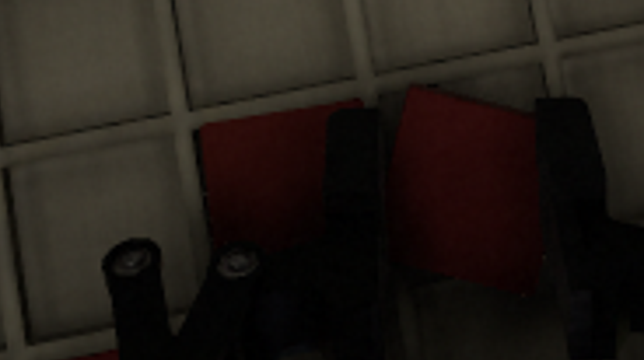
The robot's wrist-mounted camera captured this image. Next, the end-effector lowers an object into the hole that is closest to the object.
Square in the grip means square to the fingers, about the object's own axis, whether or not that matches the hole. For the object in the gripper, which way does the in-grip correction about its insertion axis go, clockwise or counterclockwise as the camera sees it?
counterclockwise
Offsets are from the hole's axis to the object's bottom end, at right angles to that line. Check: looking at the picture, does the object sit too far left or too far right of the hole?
Too far left
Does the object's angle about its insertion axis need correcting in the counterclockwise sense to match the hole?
Yes.
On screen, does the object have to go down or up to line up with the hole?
Up
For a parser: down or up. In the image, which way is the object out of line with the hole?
down
